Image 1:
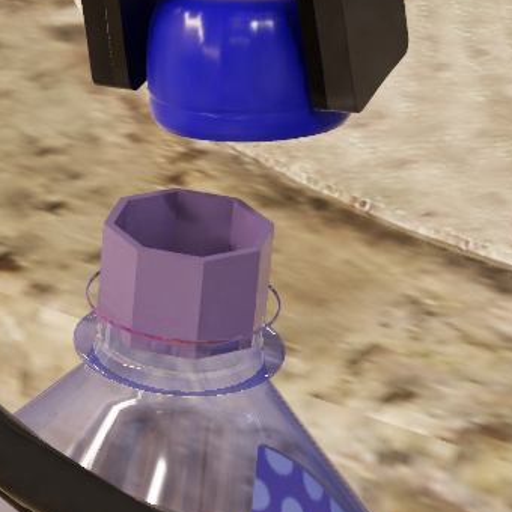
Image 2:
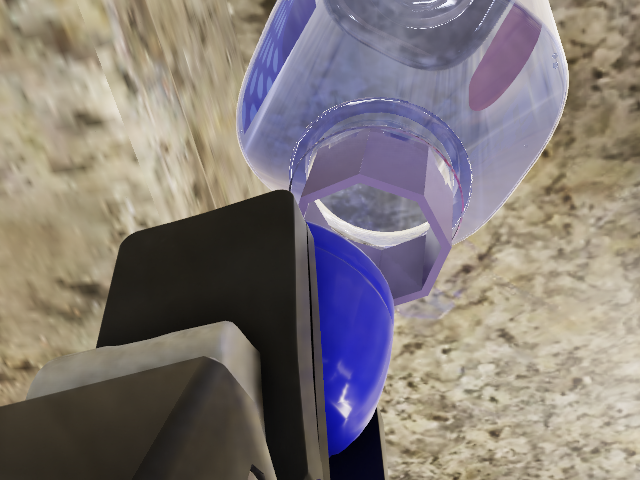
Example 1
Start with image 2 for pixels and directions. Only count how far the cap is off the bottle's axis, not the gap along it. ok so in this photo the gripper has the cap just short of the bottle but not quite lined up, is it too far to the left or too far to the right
too far to the left
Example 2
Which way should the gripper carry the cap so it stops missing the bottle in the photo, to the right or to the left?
It should carry it to the right.
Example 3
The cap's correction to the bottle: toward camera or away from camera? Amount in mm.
Away from camera, 0.6 mm.
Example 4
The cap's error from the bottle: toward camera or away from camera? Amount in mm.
Toward camera, 0.6 mm.
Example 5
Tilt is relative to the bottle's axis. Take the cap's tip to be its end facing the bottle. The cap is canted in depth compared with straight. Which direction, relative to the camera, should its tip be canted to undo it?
Away from the camera
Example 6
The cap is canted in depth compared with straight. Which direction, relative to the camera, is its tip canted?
Toward the camera
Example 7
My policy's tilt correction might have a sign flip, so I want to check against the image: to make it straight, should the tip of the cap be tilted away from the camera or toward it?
The tip should be tilted away from the camera.
